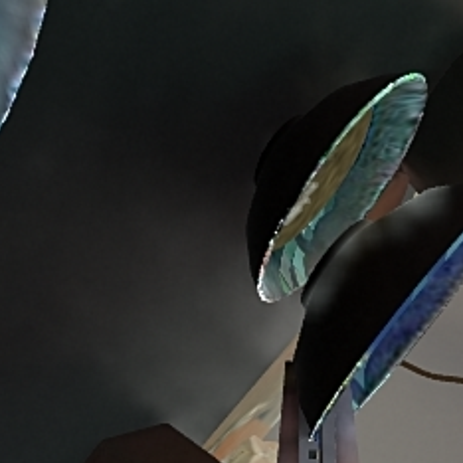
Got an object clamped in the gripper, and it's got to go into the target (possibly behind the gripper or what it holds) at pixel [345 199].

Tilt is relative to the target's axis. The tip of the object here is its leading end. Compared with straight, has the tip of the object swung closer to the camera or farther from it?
farther
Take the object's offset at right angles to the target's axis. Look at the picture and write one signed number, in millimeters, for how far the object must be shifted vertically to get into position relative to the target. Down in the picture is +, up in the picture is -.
-16.8 mm
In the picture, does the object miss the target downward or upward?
It misses downward in the picture.
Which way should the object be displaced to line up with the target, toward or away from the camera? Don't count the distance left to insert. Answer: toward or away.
away
